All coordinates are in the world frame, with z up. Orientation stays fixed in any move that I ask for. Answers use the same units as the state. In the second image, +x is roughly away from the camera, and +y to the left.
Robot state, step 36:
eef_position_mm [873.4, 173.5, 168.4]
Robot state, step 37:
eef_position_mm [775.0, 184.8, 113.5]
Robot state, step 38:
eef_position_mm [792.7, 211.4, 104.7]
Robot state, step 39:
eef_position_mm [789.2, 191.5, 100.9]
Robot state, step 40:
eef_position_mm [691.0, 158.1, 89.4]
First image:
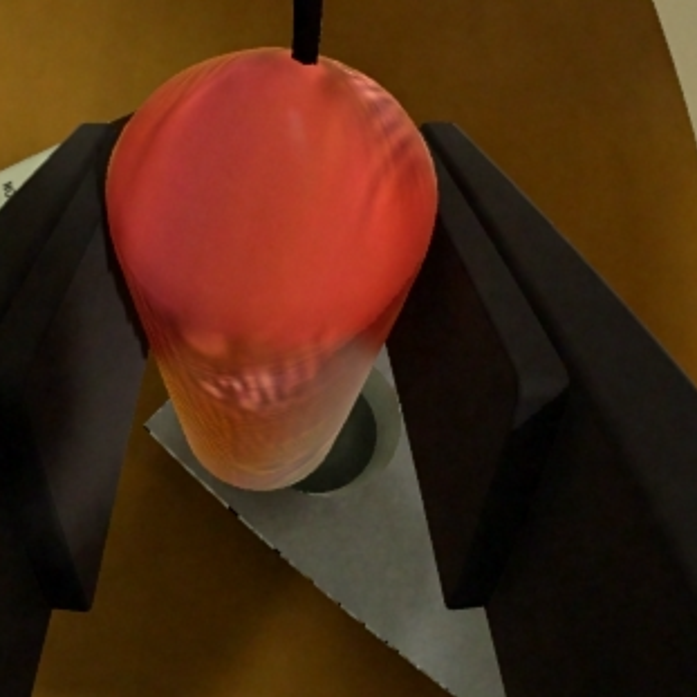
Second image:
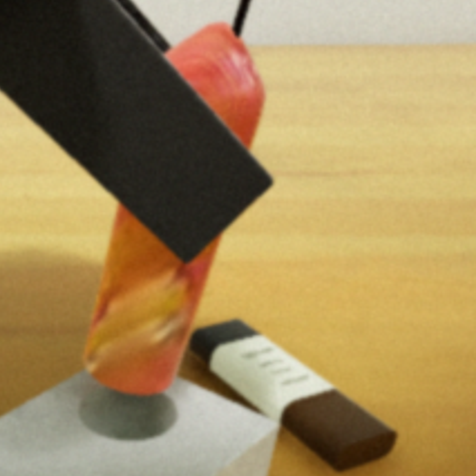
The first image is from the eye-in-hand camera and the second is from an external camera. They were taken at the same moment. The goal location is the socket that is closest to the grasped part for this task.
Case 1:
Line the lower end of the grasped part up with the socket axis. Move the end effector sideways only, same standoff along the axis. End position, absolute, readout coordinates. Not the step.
[679.1, 157.5, 89.4]

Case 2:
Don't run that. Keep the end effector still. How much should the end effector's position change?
[0.0, 0.0, 0.0]
